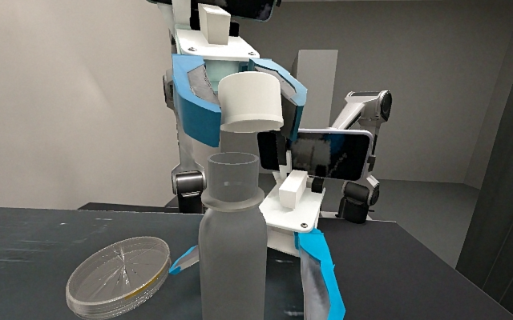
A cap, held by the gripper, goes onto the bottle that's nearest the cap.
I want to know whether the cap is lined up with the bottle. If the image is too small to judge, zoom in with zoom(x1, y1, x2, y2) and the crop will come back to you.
zoom(170, 50, 320, 200)
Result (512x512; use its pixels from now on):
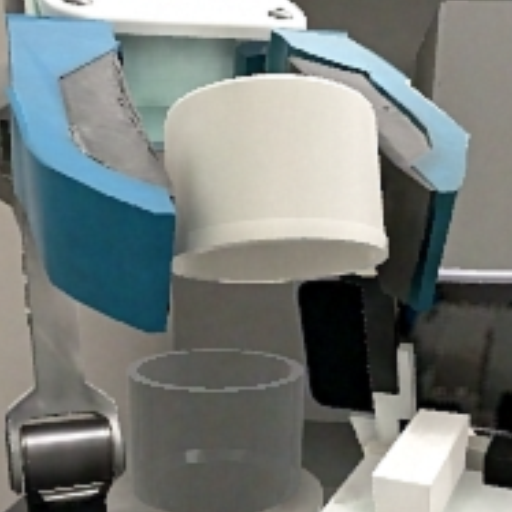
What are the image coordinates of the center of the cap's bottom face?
(277, 264)
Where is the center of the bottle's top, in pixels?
(216, 367)
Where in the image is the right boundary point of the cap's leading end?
(385, 259)
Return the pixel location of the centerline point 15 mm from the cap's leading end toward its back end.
(273, 185)
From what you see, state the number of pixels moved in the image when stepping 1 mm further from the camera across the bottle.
1.2
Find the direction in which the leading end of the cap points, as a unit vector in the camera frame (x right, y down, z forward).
[0.05, 1.00, -0.01]
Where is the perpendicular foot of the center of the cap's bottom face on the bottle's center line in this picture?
(216, 261)
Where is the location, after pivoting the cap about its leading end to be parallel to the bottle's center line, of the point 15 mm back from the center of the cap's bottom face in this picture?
(279, 181)
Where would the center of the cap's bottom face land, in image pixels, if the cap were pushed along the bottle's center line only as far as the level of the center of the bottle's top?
(275, 370)
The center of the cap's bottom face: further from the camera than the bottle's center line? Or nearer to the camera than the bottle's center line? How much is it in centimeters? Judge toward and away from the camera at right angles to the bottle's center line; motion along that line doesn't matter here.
Unclear from this view: probably between 0.60 cm nearer and 0.40 cm further. A closer look or another angle would help.
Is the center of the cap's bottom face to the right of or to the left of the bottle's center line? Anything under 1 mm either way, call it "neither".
right
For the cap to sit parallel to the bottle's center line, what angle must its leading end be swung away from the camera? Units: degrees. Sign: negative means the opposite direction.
+16
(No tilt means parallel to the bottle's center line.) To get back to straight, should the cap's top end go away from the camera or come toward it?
Toward
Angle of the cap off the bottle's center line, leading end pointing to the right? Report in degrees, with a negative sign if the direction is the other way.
+4
